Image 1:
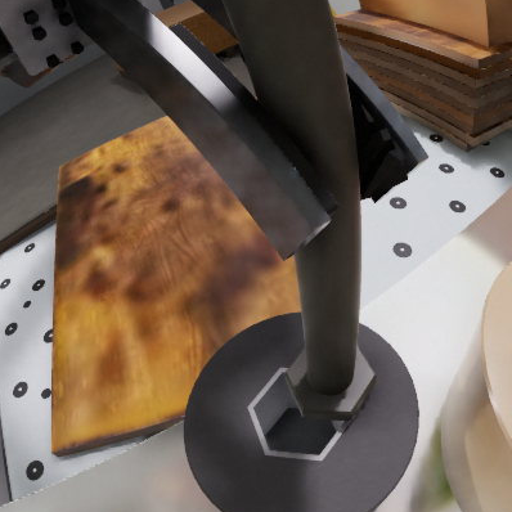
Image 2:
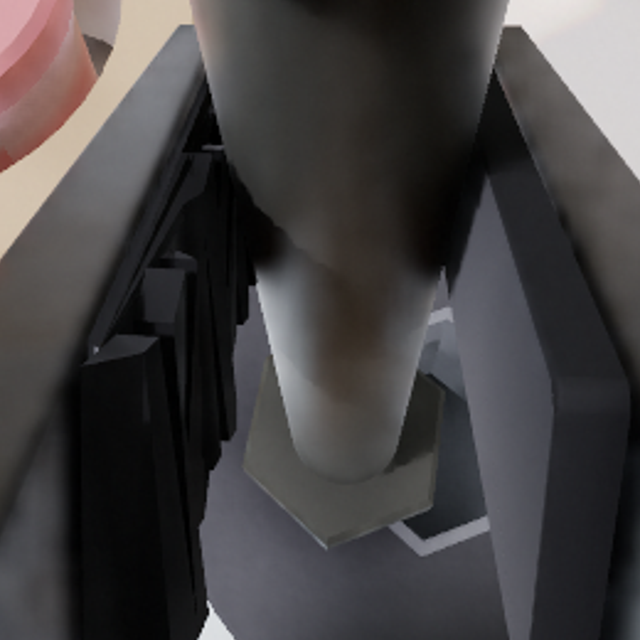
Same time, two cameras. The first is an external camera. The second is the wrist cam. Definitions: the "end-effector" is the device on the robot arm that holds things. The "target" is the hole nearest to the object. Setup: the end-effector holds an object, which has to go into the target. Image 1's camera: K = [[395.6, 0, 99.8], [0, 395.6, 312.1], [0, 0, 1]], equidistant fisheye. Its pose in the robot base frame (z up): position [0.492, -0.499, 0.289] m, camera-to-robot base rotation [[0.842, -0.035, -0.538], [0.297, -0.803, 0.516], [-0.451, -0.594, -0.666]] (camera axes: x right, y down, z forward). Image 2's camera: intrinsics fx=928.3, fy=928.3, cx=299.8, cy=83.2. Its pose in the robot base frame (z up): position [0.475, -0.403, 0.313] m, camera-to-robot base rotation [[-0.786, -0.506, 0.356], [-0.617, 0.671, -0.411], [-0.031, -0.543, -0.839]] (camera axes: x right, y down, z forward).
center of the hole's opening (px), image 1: [300, 411]
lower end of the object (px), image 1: [330, 382]
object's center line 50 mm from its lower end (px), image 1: [328, 293]
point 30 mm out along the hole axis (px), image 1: [296, 371]
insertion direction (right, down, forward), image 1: [0.45, 0.59, 0.67]
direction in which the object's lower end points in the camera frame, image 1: [0.46, 0.60, 0.65]
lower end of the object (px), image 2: [345, 435]
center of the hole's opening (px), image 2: [435, 423]
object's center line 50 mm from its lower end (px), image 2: [351, 346]
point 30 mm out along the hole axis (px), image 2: [456, 371]
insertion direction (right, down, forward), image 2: [0.03, 0.54, 0.84]
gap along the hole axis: 1 mm
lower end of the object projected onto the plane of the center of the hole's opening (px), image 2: [345, 437]
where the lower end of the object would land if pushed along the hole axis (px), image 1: [330, 384]
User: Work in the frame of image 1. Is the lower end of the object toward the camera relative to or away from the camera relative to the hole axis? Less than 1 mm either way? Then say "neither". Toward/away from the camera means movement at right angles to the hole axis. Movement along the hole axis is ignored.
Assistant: away
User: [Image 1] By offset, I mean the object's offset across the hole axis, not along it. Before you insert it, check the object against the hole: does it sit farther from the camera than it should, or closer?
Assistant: Farther
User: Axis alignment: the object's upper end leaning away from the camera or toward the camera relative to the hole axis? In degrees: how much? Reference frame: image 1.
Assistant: away, 1°
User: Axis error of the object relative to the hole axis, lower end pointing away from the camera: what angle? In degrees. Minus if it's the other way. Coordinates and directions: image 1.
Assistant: -1
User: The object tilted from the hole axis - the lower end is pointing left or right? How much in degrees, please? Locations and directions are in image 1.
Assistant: right, 1°
